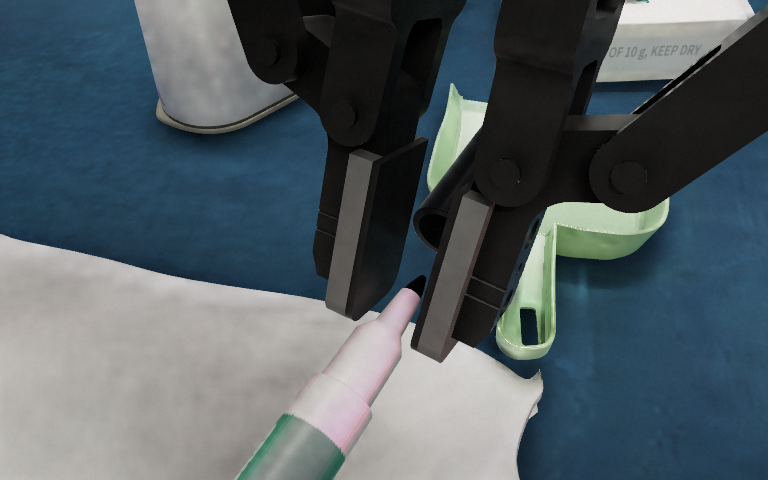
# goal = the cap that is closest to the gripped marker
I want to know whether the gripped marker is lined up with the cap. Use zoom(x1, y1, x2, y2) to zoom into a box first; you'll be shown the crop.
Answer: zoom(290, 190, 520, 420)
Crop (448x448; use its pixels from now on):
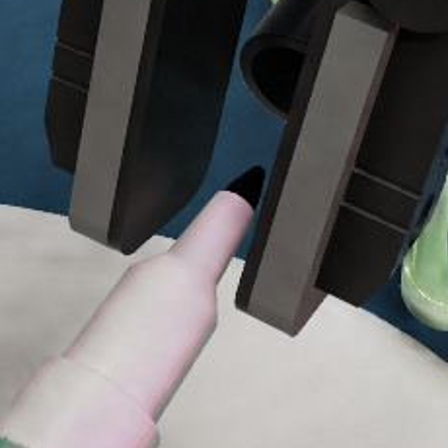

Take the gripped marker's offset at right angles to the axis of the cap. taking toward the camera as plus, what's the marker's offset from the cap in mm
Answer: -6 mm

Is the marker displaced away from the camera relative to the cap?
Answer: Yes

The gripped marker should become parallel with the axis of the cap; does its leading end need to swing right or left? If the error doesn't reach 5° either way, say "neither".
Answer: neither
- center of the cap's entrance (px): (297, 86)
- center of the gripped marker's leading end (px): (259, 170)
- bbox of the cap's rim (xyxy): [250, 46, 346, 124]
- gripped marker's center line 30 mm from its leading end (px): (121, 371)
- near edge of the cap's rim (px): (315, 59)
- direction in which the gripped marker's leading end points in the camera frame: [0.51, -0.67, 0.54]
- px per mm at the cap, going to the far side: 5.0
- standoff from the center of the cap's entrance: 9 mm
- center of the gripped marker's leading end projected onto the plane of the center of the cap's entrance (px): (294, 118)
